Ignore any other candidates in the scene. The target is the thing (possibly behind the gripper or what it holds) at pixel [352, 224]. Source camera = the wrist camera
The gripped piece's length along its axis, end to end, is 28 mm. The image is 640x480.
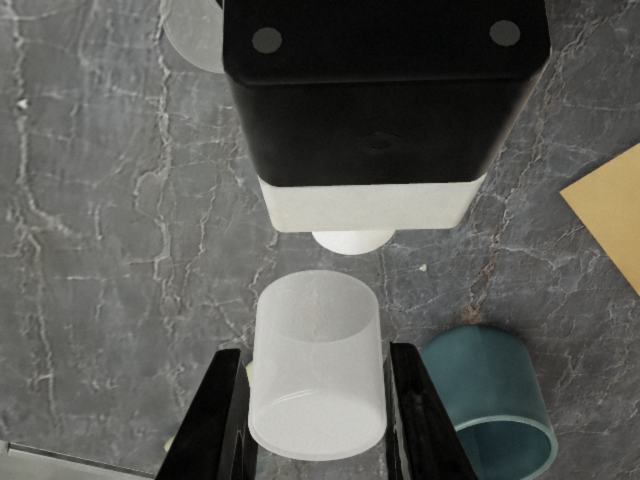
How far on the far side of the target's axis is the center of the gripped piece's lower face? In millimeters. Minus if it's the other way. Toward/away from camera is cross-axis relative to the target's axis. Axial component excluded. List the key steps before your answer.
Leading end at x=317, y=309, target at x=352, y=224
Gap along the axis ≈ 30.2 mm
Pushed straight on, it lands at x=318, y=223
Its miss has a component of 1.8 px nearer to the camera
Scale that way ≈ 3.24 px/mm
Offset = 1.8 / 3.24 = 0.6 mm
Final answer: -0.6
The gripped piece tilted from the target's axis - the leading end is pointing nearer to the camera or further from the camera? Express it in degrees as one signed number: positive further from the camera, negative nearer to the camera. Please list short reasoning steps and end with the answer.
If it were straight, the gripped piece would be seen about 44° from end-on
It's seen about 52° from end-on
Its rear end leans 52 - 44 = 8° further from the camera, so its leading end points nearer to the camera
Final answer: -8
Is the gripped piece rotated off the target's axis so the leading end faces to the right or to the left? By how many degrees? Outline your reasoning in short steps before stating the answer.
Leading end at x=317, y=309
20 mm back along its center line: x=317, y=393
If it were straight, that would be at x=317, y=384
The difference has a component of 0.2 px to the left
At about 5.33 px/mm, that's 0.2 / 5.33 = 0.0 mm
Its rear end leans asin(0.0 / 20) = 0° that way
Final answer: 0 deg
